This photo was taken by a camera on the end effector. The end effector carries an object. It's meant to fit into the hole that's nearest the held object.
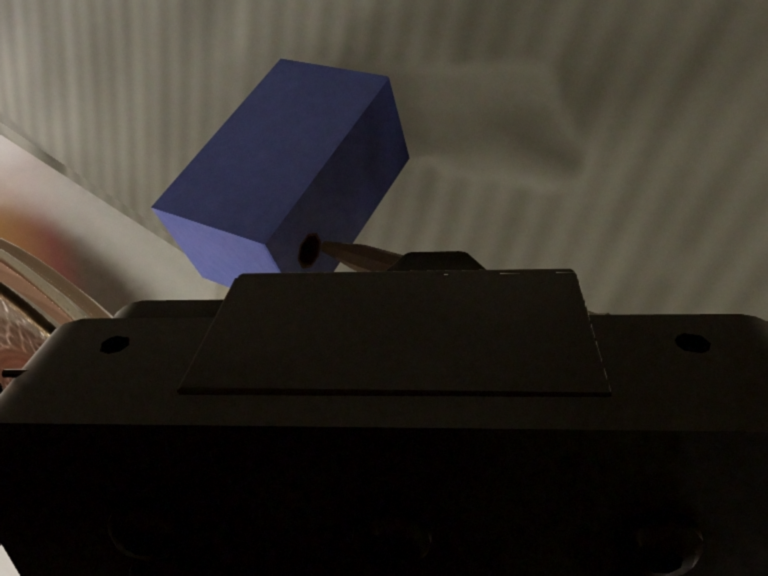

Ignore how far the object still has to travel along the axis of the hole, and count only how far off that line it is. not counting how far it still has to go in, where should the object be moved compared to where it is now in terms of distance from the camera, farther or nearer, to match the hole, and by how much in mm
farther, 2 mm

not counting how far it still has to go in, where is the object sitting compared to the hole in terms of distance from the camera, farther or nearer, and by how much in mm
nearer, 2 mm

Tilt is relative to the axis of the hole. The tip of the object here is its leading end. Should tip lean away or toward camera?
toward

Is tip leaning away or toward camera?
away
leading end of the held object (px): (323, 246)
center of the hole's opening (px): (309, 250)
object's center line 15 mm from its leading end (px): (369, 260)
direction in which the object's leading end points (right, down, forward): [-0.80, -0.27, 0.54]
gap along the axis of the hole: 5 mm
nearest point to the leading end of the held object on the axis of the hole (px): (325, 255)
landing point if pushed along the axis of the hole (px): (308, 241)
